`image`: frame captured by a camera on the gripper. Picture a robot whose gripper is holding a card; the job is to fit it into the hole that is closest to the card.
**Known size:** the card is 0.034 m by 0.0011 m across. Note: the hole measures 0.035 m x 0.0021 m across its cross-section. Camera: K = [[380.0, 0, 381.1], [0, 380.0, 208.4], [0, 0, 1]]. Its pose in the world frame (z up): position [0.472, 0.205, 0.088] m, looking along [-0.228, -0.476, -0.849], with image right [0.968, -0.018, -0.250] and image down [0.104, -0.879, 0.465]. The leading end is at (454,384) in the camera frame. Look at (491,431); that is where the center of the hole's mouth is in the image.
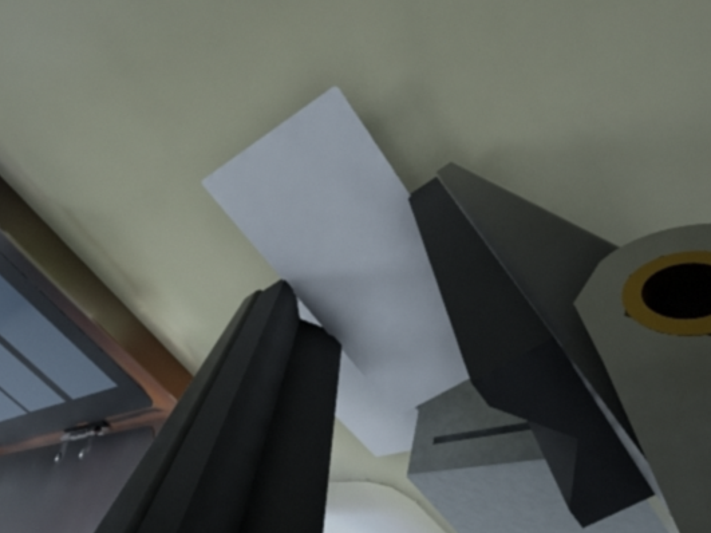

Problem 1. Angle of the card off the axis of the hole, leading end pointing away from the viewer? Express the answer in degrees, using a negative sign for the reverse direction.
1

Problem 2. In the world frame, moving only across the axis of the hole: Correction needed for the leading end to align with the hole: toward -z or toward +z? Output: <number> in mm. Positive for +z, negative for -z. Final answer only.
2

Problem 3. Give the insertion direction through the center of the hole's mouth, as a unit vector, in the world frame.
[0.57, -0.82, 0.00]

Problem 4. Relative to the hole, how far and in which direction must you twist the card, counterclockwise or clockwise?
Twist it 19° clockwise.

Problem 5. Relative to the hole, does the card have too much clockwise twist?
No.

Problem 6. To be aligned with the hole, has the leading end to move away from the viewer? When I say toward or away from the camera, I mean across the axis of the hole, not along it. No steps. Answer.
No

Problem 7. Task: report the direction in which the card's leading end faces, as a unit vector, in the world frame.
[0.56, -0.83, 0.00]

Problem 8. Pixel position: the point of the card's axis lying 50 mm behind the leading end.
(338,230)

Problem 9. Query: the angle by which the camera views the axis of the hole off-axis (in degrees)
42°

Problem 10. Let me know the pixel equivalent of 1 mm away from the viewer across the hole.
3.4

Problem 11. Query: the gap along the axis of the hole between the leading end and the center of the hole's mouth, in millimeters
16 mm

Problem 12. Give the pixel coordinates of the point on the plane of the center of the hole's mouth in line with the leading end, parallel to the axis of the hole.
(486,424)

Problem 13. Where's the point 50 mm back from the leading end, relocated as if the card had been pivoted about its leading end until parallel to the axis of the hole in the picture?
(336,230)
